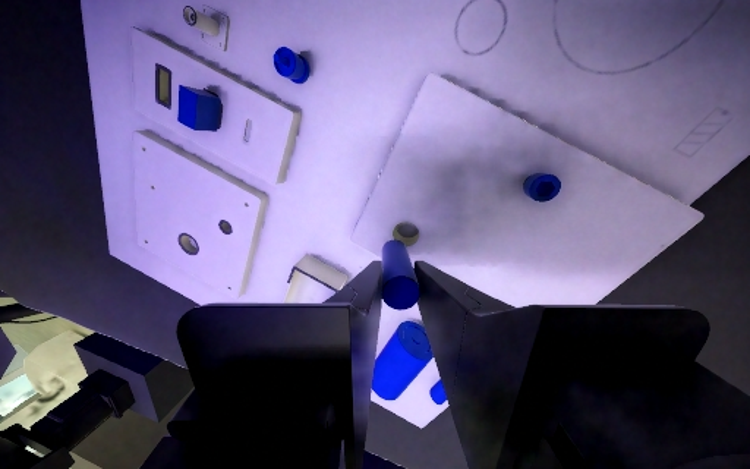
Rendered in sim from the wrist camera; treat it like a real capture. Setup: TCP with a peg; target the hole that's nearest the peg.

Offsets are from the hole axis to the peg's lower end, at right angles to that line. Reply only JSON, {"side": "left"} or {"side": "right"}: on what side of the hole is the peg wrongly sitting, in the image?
{"side": "left"}
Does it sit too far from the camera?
Yes.
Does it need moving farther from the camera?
No.
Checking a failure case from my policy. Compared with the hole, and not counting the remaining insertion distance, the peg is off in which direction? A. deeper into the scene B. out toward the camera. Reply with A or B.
A
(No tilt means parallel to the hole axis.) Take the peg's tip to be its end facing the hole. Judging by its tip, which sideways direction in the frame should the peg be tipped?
Right
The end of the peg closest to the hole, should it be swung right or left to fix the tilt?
It should be swung right.
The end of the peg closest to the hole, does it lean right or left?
It leans left.
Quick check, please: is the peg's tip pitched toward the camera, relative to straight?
No
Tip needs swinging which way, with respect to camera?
Toward the camera.
